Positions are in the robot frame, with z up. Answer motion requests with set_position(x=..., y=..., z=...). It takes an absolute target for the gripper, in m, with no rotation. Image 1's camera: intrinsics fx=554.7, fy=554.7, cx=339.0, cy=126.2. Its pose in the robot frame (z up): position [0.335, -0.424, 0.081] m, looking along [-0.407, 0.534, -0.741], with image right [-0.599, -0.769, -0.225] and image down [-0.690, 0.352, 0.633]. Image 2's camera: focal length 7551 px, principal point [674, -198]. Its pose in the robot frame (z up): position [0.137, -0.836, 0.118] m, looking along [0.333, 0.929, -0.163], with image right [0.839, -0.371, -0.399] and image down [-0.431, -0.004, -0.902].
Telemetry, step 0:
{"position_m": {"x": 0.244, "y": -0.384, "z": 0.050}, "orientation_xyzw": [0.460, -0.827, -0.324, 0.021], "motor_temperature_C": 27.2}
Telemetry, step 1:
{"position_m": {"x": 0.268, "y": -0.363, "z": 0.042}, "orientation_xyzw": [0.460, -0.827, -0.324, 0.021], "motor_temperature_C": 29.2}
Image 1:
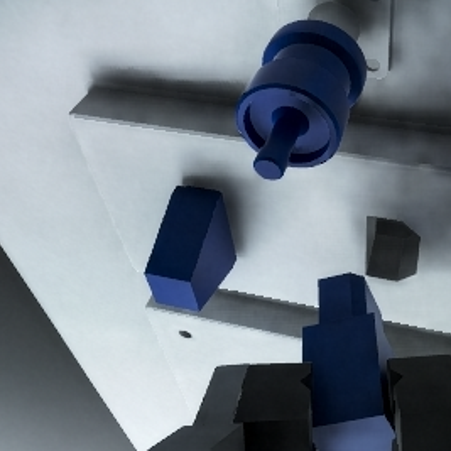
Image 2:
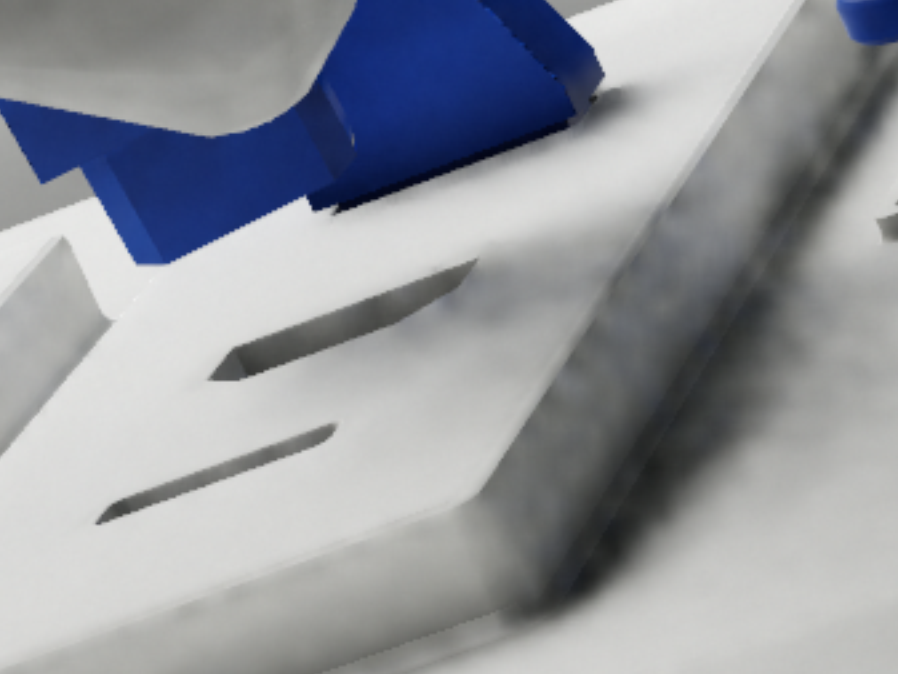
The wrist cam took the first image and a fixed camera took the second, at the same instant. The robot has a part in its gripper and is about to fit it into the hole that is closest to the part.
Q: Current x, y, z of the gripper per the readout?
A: {"x": 0.268, "y": -0.363, "z": 0.042}
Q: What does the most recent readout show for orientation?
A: [0.460, -0.827, -0.324, 0.021]
